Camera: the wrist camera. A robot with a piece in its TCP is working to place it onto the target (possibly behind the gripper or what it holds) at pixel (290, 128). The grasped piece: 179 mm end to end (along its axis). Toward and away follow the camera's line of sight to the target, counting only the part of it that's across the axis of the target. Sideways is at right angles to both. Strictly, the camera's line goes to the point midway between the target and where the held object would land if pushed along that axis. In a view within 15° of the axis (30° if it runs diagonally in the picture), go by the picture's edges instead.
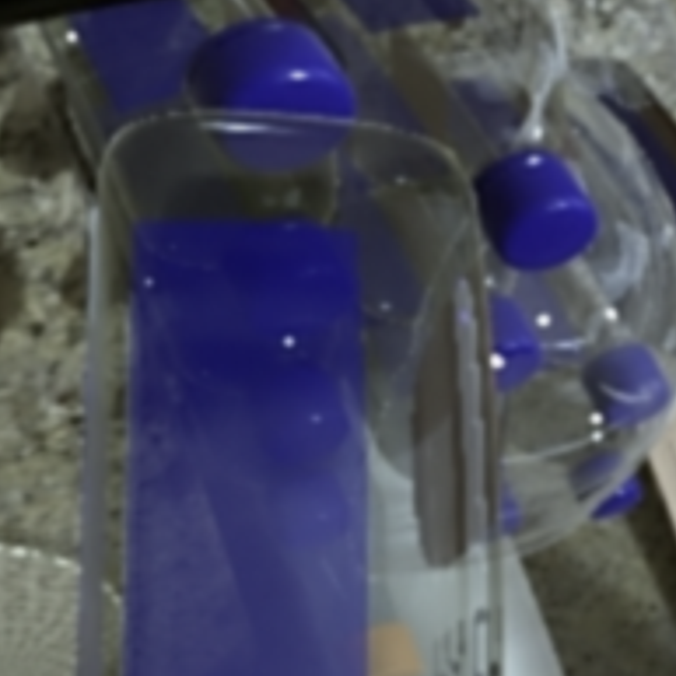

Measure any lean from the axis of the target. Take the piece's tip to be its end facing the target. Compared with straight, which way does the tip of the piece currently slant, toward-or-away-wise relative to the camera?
Toward the camera
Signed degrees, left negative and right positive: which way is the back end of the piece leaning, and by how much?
-20°
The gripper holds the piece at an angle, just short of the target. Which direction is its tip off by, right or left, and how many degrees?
Right, 20 degrees
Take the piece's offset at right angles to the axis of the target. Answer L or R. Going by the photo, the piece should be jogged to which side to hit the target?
R
